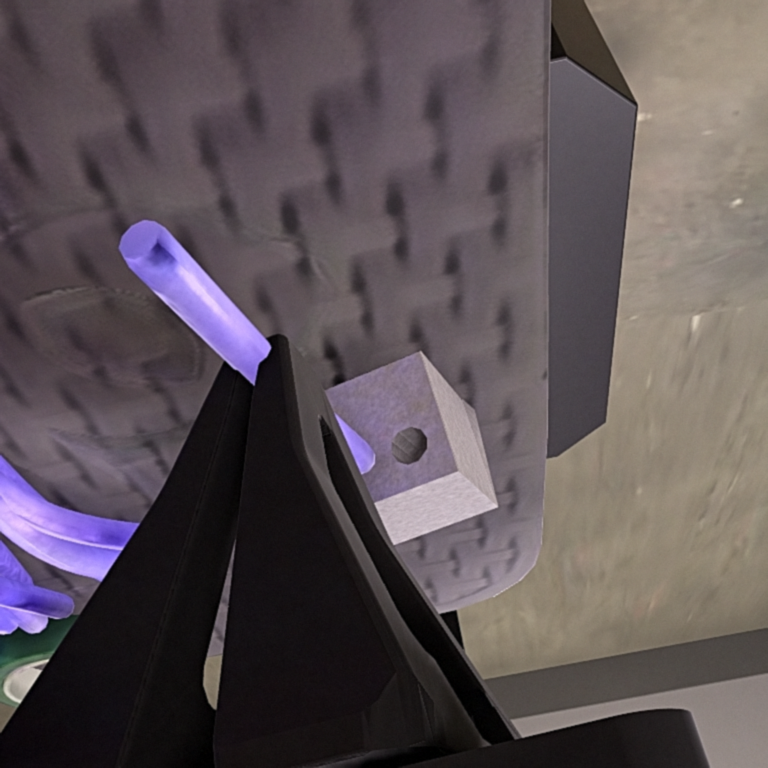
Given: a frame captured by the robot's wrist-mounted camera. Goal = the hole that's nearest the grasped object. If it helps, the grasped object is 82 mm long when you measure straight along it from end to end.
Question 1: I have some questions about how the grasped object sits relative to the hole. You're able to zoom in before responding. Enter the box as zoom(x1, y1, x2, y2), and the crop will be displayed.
zoom(290, 360, 500, 570)
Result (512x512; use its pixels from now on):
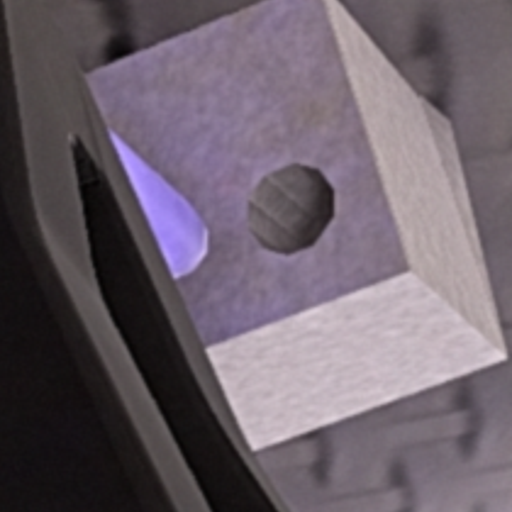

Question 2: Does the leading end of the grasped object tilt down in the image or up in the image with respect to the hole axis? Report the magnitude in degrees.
down, 6°

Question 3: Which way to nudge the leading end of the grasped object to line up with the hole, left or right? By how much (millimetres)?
right, 9 mm
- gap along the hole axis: 5 mm
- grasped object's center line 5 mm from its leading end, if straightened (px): (156, 233)
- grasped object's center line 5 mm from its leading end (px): (156, 227)
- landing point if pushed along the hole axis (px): (197, 262)
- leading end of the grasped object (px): (178, 248)

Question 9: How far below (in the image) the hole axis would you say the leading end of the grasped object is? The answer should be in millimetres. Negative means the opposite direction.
4

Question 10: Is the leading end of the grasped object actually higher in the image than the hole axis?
no
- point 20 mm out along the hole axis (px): (211, 141)
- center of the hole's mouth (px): (291, 208)
